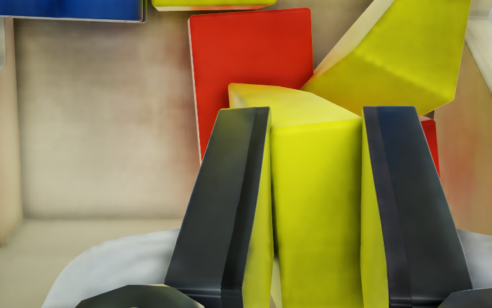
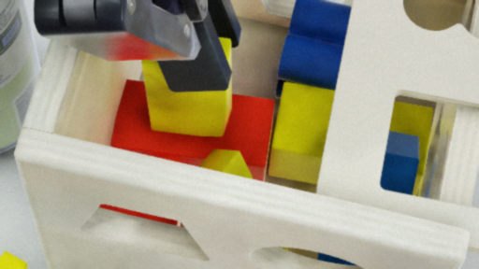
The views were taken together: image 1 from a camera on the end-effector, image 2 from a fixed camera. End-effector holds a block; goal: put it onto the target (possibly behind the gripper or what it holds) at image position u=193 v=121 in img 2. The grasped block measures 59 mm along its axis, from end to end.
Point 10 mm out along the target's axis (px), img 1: (265, 145)
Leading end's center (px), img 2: (191, 119)
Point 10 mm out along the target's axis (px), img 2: (193, 110)
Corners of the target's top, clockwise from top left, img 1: (188, 14), (312, 6), (322, 247), (209, 259)
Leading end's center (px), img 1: (261, 141)
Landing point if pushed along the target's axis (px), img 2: (191, 121)
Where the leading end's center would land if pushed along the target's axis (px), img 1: (259, 139)
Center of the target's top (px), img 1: (259, 137)
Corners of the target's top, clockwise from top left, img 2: (122, 77), (275, 98), (265, 167), (109, 145)
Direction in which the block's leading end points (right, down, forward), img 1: [-0.13, -0.21, 0.97]
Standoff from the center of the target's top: 2.6 mm

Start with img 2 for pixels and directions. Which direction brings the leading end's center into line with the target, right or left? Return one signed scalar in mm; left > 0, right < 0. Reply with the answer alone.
-0.6

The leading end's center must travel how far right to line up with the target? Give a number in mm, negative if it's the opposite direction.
0.6
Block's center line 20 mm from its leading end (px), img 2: (190, 97)

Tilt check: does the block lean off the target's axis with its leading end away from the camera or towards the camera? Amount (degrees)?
Away, 1 degree

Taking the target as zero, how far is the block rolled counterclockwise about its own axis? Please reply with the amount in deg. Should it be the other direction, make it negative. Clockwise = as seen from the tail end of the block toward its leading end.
1
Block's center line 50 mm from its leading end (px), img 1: (311, 204)
